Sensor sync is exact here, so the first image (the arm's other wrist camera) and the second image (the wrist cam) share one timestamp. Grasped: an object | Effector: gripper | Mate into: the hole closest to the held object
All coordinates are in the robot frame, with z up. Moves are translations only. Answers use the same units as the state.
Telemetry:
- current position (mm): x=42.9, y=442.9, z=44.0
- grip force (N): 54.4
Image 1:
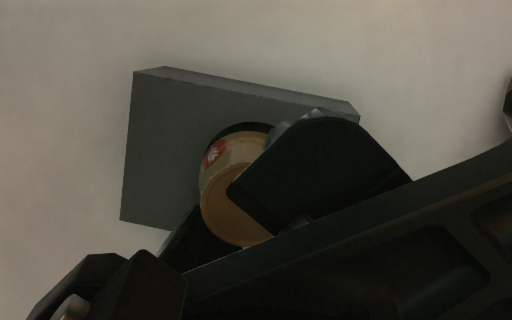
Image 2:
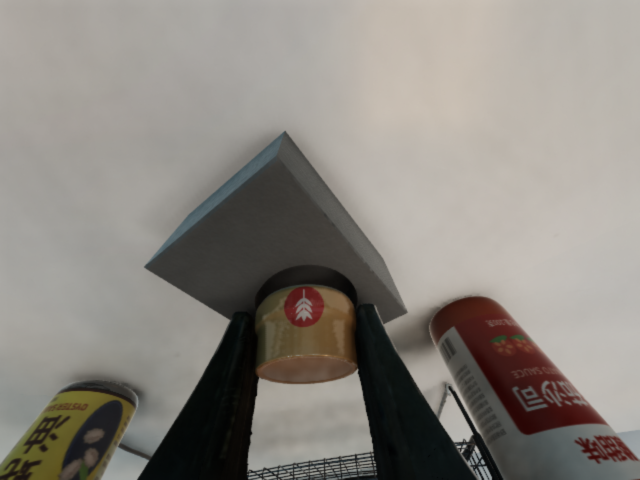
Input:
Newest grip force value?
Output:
54.4 N
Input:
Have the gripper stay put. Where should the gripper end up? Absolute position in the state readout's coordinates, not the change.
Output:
x=42.9, y=442.9, z=44.0
